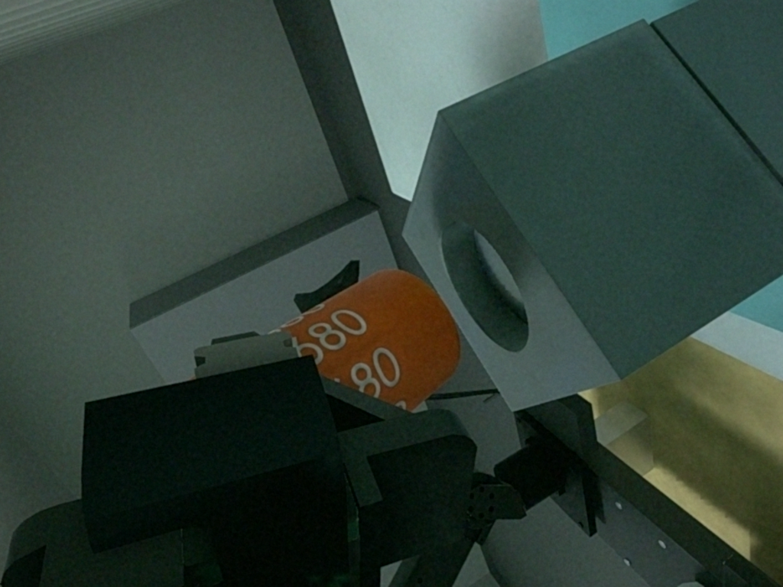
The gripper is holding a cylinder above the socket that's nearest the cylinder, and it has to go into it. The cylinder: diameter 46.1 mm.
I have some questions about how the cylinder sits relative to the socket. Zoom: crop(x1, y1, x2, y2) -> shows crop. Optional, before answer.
crop(230, 80, 570, 420)
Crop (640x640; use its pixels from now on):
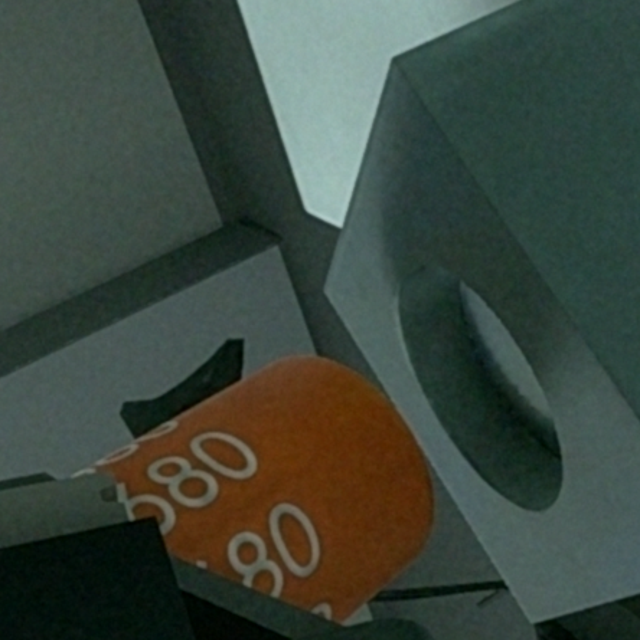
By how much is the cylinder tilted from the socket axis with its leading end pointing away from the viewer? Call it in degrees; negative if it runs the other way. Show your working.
If it were straight, the cylinder would be seen about 77° from end-on
It's seen about 50° from end-on
Its rear end leans 77 - 50 = 27° toward the viewer, so its leading end points away from the viewer
Answer: 27
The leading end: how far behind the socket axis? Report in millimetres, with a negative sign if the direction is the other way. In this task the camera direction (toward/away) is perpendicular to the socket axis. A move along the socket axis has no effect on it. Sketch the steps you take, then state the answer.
Leading end at (336, 465), socket at (473, 389)
Gap along the axis ≈ 27.6 mm
Pushed straight in, it lands at (455, 400)
Its miss has a component of 20.8 px away from the viewer
Scale that way ≈ 1.94 px/mm
Offset = 20.8 / 1.94 = 10.7 mm
Answer: 10.7
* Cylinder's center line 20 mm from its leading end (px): (265, 515)
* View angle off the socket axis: 68°
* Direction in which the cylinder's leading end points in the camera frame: [0.65, -0.40, 0.64]
